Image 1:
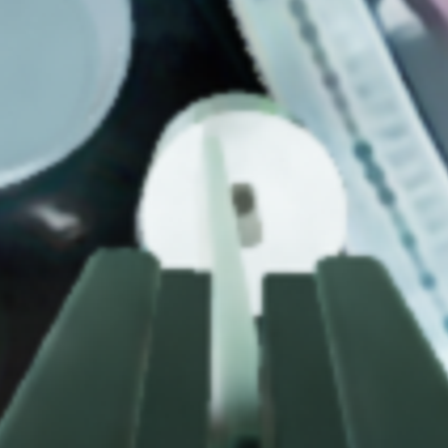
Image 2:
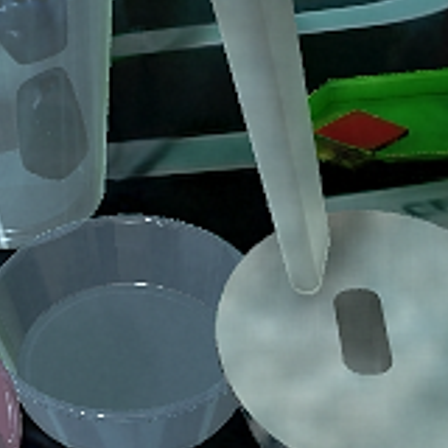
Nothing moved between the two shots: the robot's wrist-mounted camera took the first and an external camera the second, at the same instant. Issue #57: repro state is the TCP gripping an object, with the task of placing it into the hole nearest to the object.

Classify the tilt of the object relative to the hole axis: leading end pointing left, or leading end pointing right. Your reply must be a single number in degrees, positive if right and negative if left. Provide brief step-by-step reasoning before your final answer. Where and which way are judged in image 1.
Leading end at [208, 163]
50 mm back along its center line: [216, 246]
If it were straight, that would be at [212, 223]
The difference has a component of 4.0 px right
At about 9.92 px/mm, that's 4.0 / 9.92 = 0.4 mm
Its rear end leans asin(0.4 / 50) = 0° that way
So: 0

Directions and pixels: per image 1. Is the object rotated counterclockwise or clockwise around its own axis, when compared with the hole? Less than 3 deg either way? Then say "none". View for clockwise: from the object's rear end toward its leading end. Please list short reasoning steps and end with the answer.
Across its leading end, its midline runs from [197, 162] to [218, 165]
Matched to the hole, that would run from [197, 165] to [218, 161]
So it's rolled about 17° clockwise
So: Clockwise

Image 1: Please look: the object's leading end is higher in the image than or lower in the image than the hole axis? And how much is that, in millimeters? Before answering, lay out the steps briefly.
Leading end at [208, 163], hole at [244, 215]
Gap along the axis ≈ 0.4 mm
Pushed straight in, it lands at [208, 163]
Its miss has a component of 52.5 px up in the image
Scale that way ≈ 7.09 px/mm
Offset = 52.5 / 7.09 = 7.4 mm
So: 7.4 mm higher

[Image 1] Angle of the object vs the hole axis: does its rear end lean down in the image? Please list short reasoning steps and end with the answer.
Leading end at [208, 163]
50 mm back along its center line: [216, 246]
If it were straight, that would be at [212, 223]
The difference has a component of 23.4 px down in the image
At about 9.87 px/mm, that's 23.4 / 9.87 = 2.4 mm
Its rear end leans asin(2.4 / 50) = 3° that way, so its leading end points up in the image
So: Yes
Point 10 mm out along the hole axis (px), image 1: [247, 227]
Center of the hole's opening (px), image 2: [362, 330]
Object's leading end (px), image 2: [310, 261]
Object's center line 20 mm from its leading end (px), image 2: [290, 169]
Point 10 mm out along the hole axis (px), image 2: [357, 288]
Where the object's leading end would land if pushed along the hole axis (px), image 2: [311, 263]
